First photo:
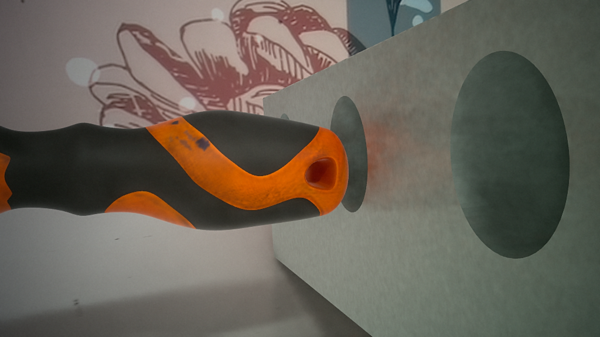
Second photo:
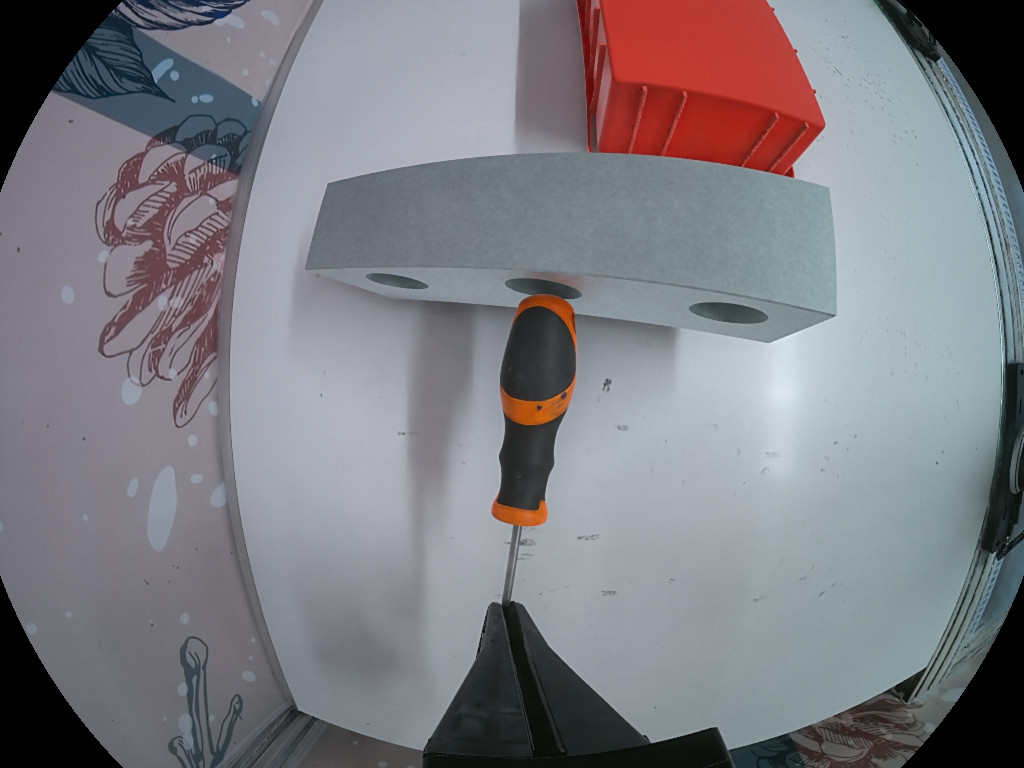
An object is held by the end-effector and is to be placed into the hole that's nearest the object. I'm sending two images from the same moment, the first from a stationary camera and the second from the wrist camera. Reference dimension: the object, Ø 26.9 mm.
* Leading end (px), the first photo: (343, 171)
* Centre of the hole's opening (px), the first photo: (346, 154)
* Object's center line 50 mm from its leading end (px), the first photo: (124, 172)
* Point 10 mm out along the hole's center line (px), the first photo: (306, 157)
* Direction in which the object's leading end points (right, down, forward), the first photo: [0.96, 0.00, 0.29]
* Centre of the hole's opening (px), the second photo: (543, 289)
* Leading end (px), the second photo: (548, 296)
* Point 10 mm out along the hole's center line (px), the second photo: (538, 317)
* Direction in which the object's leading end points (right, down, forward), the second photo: [0.14, -0.99, 0.05]
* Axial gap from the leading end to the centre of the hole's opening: 1.6 mm
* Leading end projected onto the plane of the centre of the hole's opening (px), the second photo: (548, 292)
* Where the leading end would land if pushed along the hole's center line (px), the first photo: (349, 171)

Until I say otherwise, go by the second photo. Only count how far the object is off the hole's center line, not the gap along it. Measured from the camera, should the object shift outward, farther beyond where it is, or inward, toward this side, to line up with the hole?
Inward

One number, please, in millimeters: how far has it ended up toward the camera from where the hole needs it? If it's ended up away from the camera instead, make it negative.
-3.5 mm

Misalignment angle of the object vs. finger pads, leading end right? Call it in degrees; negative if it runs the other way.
0

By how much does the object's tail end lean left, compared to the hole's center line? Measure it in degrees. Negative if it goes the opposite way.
-1

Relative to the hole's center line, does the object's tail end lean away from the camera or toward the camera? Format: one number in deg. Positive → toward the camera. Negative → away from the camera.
5

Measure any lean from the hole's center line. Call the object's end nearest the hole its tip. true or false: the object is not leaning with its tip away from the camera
false

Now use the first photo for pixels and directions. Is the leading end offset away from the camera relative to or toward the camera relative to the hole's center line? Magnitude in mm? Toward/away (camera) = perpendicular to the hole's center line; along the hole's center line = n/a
Toward, 0.9 mm

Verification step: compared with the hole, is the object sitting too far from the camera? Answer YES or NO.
NO
